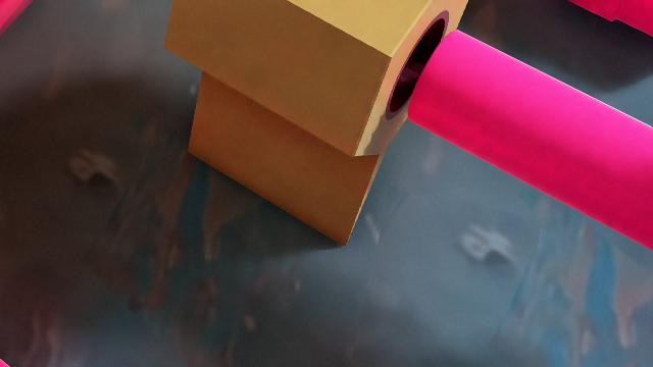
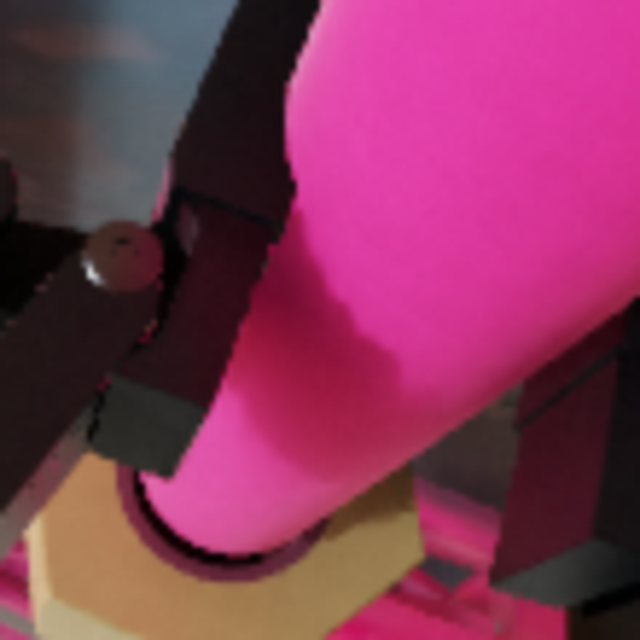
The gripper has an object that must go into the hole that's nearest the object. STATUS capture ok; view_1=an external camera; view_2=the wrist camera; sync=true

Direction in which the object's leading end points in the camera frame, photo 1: [-0.84, -0.48, 0.26]
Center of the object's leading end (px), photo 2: [236, 459]
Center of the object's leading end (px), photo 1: [432, 75]
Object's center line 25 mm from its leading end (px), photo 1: [520, 120]
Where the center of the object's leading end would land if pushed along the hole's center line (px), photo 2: [230, 467]
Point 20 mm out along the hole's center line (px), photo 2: [257, 435]
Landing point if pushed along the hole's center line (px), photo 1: [417, 66]
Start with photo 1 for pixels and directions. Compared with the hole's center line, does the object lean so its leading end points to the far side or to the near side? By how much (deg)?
Far side, 2°
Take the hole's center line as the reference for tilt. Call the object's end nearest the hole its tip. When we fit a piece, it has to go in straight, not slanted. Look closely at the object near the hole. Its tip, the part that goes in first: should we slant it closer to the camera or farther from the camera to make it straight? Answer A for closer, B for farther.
A
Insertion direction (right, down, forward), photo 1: [-0.84, -0.50, 0.22]
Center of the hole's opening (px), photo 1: [417, 65]
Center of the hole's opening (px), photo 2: [229, 471]
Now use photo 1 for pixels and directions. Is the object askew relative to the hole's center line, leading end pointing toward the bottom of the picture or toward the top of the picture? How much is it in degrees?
Down, 1°
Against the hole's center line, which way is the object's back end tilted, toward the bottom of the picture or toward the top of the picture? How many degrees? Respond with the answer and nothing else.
Up, 1°
